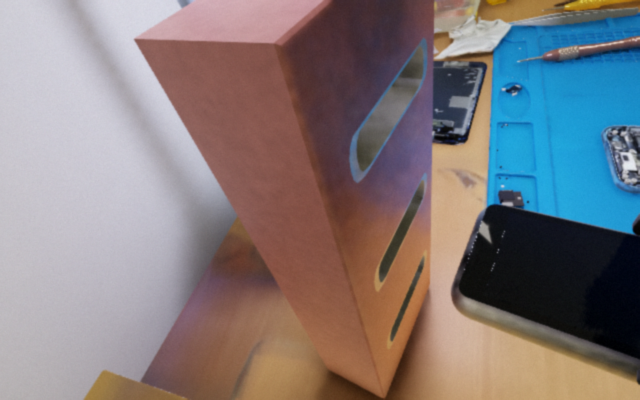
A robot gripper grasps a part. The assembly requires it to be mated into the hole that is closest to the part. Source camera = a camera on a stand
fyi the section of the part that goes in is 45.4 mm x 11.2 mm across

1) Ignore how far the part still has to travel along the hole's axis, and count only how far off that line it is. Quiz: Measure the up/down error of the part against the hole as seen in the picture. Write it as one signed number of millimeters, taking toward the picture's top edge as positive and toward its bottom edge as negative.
-1.9 mm
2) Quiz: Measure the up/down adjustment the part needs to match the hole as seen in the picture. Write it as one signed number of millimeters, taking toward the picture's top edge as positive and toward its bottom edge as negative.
+1.9 mm
